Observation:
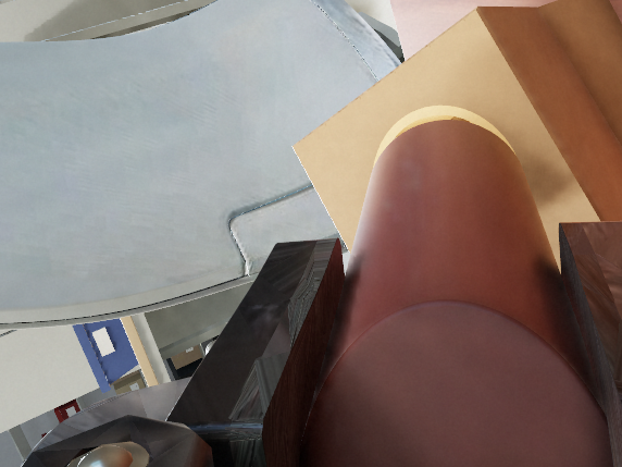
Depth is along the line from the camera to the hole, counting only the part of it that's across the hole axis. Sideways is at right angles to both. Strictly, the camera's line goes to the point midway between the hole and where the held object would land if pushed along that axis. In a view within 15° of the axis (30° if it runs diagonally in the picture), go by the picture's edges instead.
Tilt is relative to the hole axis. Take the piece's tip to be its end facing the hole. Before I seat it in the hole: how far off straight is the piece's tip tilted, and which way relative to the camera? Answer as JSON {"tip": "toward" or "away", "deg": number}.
{"tip": "away", "deg": 22.3}

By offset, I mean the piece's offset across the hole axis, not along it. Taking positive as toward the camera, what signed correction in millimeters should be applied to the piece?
-7.1 mm

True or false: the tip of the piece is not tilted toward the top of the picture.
False
